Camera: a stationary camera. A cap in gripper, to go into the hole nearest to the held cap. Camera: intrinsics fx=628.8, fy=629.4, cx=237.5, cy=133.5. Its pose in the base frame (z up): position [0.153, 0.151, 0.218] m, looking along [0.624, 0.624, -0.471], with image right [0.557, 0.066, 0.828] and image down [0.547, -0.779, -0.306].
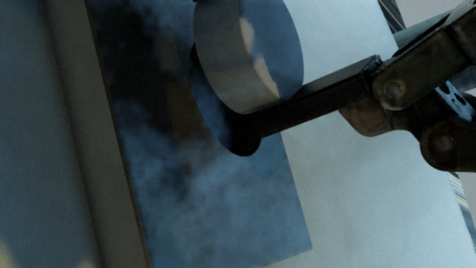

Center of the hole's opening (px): x=228, y=95
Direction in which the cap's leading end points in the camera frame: [-0.84, 0.24, 0.49]
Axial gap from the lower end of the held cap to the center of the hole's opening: 6.8 mm
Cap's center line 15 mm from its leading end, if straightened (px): x=271, y=34
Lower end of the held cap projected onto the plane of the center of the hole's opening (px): x=212, y=60
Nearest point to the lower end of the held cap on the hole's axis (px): x=246, y=88
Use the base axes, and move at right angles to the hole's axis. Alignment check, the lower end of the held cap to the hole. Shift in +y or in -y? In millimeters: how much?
-y, 7.1 mm
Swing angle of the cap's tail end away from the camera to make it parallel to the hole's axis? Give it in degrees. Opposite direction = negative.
1
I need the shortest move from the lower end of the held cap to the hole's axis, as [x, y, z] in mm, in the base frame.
[9.7, -7.1, 0.0]
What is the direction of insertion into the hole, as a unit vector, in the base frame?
[0.00, 0.00, -1.00]
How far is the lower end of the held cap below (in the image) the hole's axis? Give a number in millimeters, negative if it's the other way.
-12.0
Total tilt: 4°
